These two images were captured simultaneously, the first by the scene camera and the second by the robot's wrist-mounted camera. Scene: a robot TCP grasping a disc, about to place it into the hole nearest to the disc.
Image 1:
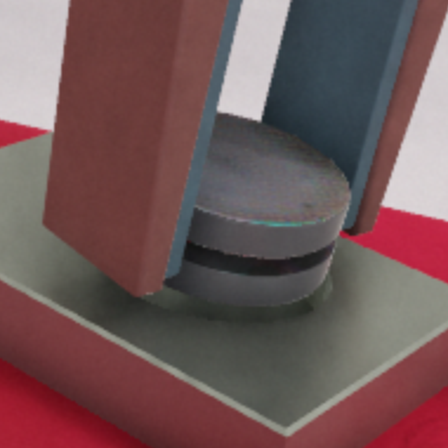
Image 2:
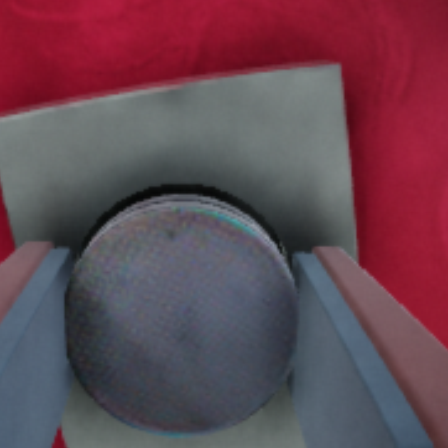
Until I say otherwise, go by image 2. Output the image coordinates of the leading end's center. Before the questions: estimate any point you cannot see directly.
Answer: [181, 302]

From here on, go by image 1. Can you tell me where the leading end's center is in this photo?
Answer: [213, 241]

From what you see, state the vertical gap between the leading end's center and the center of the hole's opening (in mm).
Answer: 2.9 mm

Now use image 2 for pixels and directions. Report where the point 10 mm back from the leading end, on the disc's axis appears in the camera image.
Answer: [181, 321]

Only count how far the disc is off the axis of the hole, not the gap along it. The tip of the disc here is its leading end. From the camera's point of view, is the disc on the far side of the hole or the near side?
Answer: The far side

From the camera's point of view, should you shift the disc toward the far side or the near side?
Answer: The near side

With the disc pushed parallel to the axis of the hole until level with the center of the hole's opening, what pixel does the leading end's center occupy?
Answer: [181, 295]

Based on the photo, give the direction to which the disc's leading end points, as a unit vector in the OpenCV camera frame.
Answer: [-0.01, -0.40, 0.91]

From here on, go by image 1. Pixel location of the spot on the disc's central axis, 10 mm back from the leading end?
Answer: [230, 180]

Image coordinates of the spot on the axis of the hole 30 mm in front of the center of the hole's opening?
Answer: [249, 64]

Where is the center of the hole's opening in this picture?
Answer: [213, 261]

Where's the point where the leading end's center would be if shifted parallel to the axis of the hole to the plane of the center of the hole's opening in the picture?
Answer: [210, 259]

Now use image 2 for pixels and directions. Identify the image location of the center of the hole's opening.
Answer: [181, 291]

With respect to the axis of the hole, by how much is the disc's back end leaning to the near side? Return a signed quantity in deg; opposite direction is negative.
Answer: +6

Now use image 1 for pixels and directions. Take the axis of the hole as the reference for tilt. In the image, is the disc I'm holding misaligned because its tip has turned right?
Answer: No
